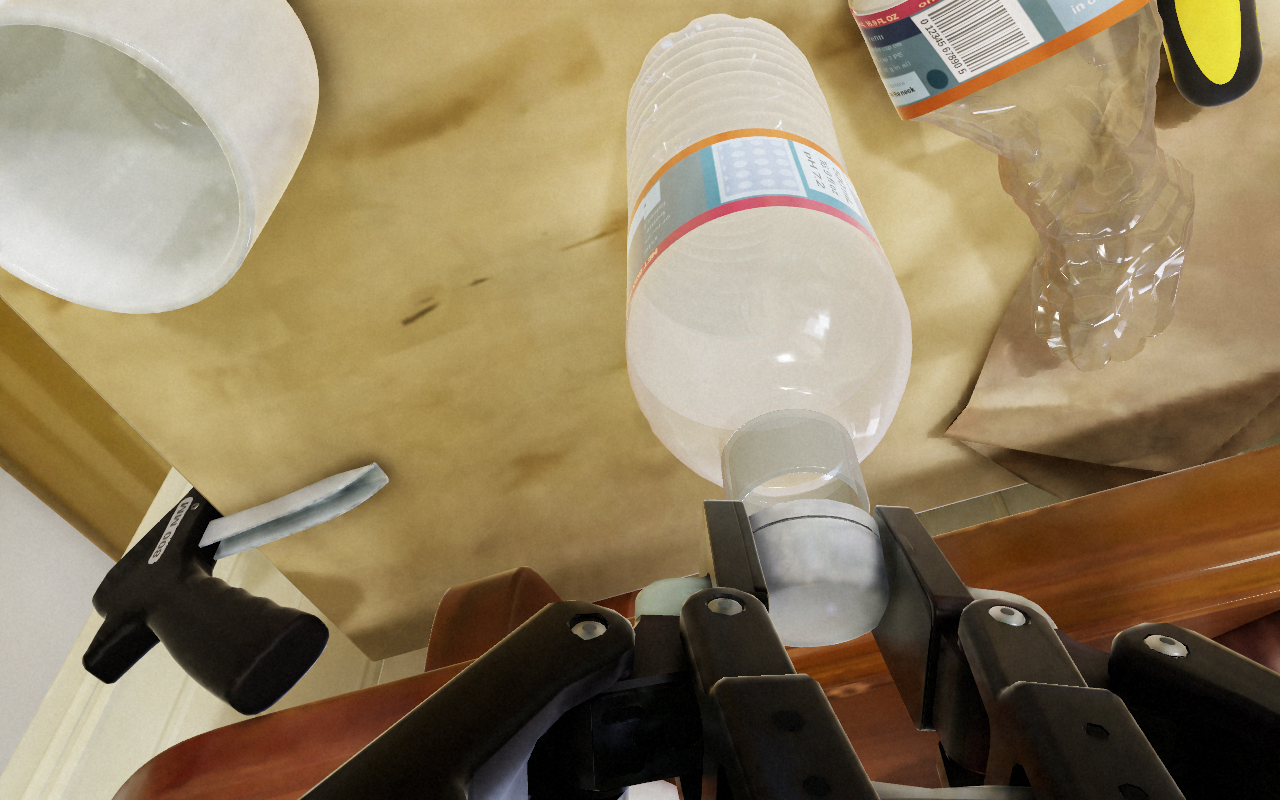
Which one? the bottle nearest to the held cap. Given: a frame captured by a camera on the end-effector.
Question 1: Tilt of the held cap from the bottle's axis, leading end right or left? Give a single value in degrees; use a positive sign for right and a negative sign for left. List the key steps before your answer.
Leading end at (803, 539)
10 mm back along its center line: (810, 588)
If it were straight, that would be at (812, 582)
The difference has a component of 2.7 px left
At about 5.86 px/mm, that's 2.7 / 5.86 = 0.5 mm
Its back end leans asin(0.5 / 10) = 3° that way, so its leading end points right
Final answer: 3
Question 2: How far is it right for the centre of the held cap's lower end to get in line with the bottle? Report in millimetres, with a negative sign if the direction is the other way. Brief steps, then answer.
Leading end at (803, 539), bottle at (798, 518)
Gap along the axis ≈ 4.3 mm
Pushed straight on, it lands at (800, 521)
Its miss has a component of 1.0 px right
Scale that way ≈ 5.51 px/mm
Offset = 1.0 / 5.51 = 0.2 mm
Final answer: -0.2
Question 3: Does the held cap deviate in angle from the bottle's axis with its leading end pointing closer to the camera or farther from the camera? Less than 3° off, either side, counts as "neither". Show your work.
Leading end at (803, 539)
10 mm back along its center line: (810, 588)
If it were straight, that would be at (812, 582)
The difference has a component of 6.0 px farther from the camera
At about 3.68 px/mm, that's 6.0 / 3.68 = 1.6 mm
Its back end leans asin(1.6 / 10) = 9° that way, so its leading end points closer to the camera
Final answer: Closer
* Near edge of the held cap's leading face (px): (795, 498)
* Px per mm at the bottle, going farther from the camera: 3.7
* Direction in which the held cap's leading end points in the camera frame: [0.00, -0.76, 0.65]
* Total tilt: 10°
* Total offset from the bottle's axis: 1.0 mm
